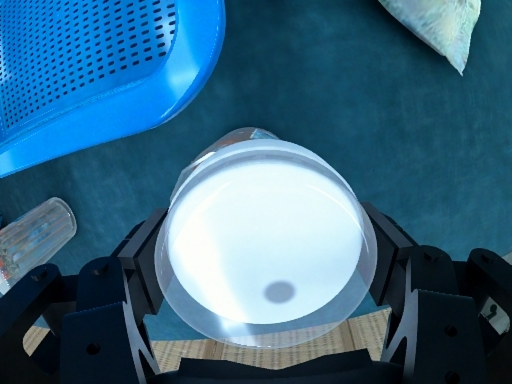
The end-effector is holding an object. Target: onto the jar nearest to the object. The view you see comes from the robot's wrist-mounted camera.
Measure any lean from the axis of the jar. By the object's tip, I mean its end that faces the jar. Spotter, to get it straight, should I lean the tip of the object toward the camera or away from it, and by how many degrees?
Toward the camera, 2°
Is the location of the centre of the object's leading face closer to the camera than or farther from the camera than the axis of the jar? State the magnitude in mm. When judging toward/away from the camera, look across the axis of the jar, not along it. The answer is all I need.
closer, 7.6 mm
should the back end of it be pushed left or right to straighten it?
left
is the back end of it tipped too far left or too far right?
right
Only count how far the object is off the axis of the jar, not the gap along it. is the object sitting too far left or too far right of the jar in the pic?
too far right
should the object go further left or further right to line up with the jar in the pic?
further left
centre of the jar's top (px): (232, 216)
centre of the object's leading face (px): (263, 228)
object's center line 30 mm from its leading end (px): (267, 277)
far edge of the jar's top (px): (221, 267)
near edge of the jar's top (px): (247, 152)
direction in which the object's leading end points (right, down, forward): [-0.01, -0.34, 0.94]
